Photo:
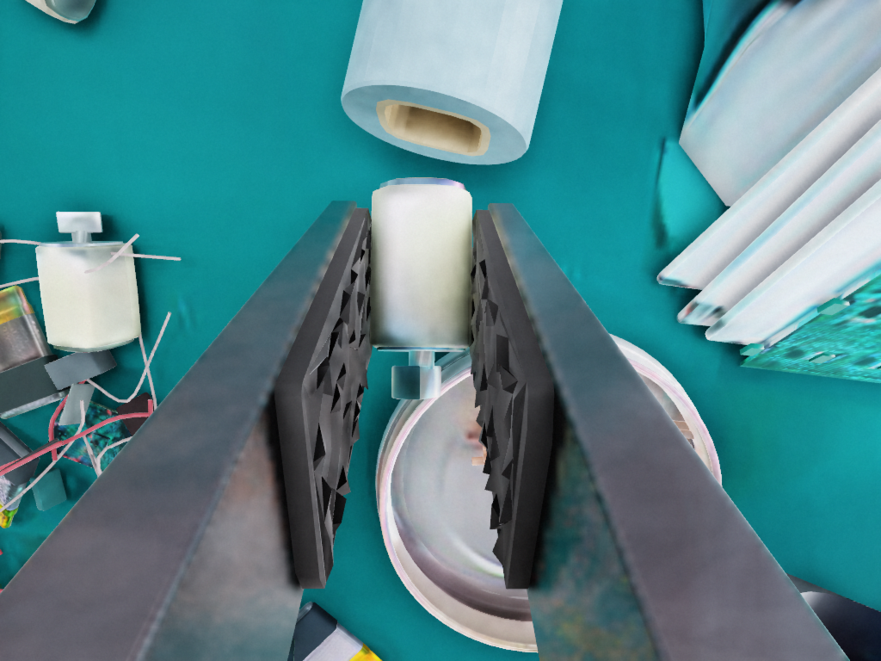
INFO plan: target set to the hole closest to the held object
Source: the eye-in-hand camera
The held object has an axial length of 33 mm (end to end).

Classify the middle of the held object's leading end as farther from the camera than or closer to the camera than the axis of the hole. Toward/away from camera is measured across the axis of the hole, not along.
Closer
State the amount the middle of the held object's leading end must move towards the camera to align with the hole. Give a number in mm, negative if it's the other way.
-7.6
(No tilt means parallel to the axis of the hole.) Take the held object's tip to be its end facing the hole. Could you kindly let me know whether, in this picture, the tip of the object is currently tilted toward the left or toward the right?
The tip is tilted toward the left.
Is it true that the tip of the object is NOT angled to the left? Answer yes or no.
no
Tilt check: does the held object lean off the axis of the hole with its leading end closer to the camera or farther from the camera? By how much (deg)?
Farther, 5°
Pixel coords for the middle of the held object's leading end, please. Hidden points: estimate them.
x=422, y=190
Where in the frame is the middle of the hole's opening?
x=434, y=130
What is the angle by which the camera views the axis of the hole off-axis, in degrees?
71°
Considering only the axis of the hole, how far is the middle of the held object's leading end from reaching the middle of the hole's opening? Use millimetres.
12.1 mm
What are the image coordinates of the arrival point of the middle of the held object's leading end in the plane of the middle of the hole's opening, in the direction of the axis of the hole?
x=440, y=115
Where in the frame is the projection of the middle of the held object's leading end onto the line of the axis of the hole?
x=418, y=199
